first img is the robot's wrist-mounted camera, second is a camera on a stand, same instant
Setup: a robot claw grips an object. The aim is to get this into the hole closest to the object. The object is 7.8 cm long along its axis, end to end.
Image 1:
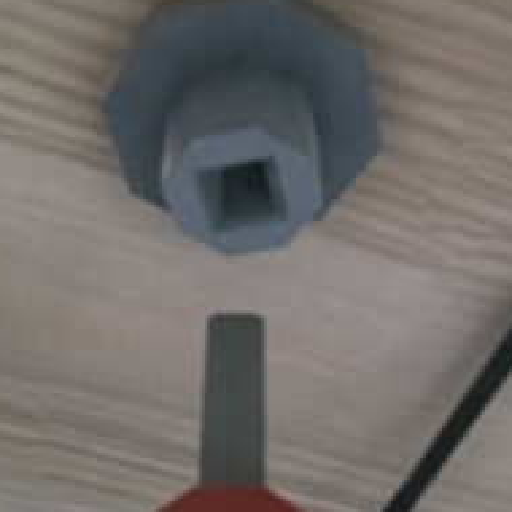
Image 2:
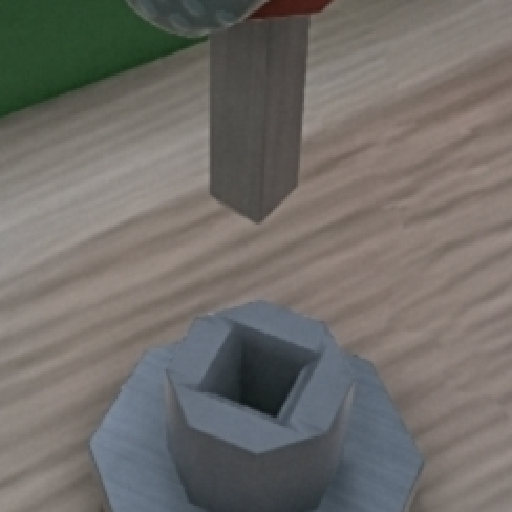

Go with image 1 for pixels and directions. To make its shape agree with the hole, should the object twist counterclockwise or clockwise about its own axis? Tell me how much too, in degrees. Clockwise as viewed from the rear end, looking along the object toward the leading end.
12° counterclockwise
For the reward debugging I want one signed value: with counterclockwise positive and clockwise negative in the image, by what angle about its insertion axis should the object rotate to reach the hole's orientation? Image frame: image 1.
12°
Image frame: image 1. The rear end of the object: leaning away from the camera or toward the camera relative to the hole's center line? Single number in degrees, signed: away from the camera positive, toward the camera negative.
-1
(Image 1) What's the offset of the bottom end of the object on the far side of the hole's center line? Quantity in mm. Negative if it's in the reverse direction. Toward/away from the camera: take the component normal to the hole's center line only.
-2
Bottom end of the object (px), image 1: (236, 328)
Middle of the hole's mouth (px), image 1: (241, 195)
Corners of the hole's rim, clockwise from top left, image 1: (195, 171), (271, 158), (286, 219), (213, 231)
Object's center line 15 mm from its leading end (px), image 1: (234, 410)
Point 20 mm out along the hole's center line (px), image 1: (240, 276)
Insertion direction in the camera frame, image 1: [0.02, -0.63, 0.77]
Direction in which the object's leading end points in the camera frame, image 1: [0.02, -0.63, 0.78]
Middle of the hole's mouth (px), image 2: (259, 372)
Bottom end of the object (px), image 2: (253, 200)
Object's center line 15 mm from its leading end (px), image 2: (256, 106)
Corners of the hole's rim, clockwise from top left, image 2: (237, 325), (317, 356), (282, 422), (200, 389)
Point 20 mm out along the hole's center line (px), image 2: (265, 279)
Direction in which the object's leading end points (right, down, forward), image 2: [0.04, 0.64, 0.76]
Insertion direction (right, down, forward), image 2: [0.03, 0.64, 0.77]
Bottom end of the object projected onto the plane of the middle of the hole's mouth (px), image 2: (245, 366)
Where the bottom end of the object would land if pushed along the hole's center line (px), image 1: (239, 184)
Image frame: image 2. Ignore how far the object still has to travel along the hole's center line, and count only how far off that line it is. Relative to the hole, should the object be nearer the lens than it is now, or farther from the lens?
Nearer
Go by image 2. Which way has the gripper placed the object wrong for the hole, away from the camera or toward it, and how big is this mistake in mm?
Away from the camera, 1 mm.
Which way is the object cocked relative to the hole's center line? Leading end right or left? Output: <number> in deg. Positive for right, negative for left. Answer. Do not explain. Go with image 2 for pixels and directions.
1
